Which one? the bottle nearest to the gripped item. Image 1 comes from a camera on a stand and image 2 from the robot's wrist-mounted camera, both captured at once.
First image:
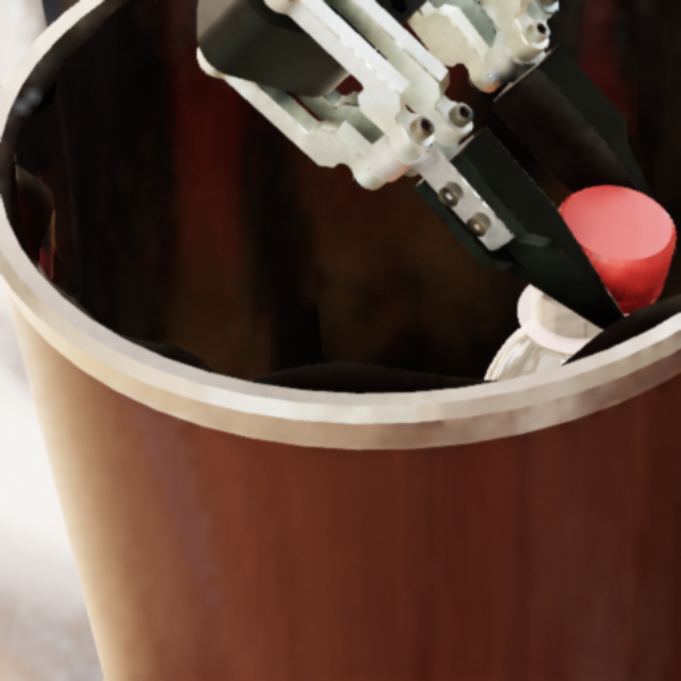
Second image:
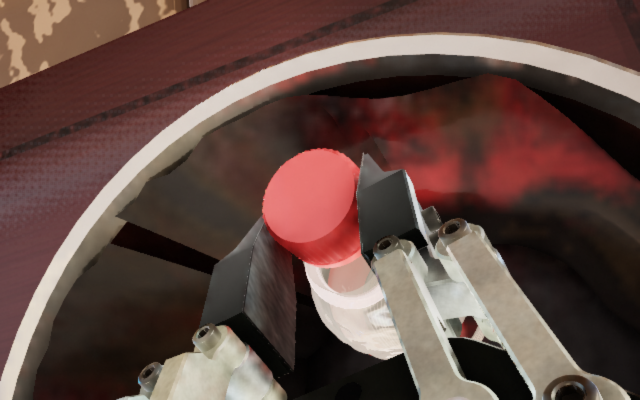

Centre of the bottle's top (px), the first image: [579, 307]
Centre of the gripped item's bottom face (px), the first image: [604, 272]
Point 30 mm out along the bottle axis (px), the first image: [581, 219]
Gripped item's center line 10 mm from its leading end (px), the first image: [611, 244]
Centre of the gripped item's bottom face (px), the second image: [333, 218]
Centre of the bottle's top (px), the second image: [351, 257]
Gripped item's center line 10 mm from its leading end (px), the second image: [319, 205]
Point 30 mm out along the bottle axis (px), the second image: [319, 237]
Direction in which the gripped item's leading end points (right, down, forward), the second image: [0.42, 0.39, 0.82]
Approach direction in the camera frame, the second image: [0.34, 0.27, 0.90]
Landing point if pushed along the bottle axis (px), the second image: [350, 231]
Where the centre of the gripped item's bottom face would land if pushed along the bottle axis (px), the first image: [602, 323]

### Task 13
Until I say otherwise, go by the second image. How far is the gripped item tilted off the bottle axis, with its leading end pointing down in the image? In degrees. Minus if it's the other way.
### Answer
+8

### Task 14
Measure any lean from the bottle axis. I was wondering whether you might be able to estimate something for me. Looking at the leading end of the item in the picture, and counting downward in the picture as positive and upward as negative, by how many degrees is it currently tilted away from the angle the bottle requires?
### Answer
+8°

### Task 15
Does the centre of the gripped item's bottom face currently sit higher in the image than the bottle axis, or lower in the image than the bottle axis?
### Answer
Higher

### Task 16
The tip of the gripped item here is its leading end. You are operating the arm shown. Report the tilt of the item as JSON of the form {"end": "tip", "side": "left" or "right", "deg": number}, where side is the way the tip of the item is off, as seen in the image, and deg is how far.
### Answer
{"end": "tip", "side": "right", "deg": 5}

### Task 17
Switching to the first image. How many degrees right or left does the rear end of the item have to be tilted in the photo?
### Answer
9° left.
